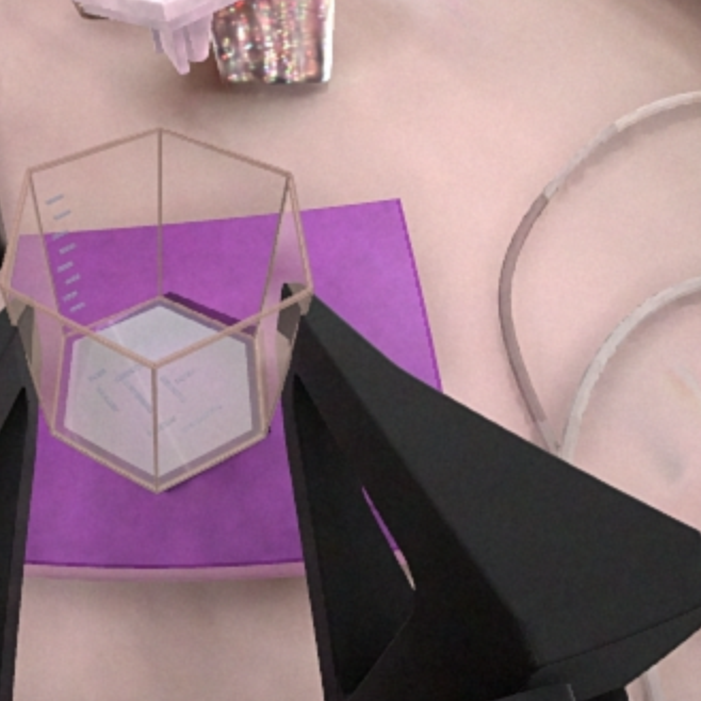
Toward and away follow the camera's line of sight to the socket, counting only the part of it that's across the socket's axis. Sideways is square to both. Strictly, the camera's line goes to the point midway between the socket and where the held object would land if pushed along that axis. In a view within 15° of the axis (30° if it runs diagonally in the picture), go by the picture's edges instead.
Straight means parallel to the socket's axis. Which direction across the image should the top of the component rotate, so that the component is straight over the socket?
Left

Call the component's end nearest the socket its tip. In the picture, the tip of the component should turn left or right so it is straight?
right

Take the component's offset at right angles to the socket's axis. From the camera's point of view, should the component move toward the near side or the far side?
Toward the far side.

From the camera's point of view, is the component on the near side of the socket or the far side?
The near side.

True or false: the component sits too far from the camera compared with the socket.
False

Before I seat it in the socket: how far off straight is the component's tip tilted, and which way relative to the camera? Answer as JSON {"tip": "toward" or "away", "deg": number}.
{"tip": "toward", "deg": 4}
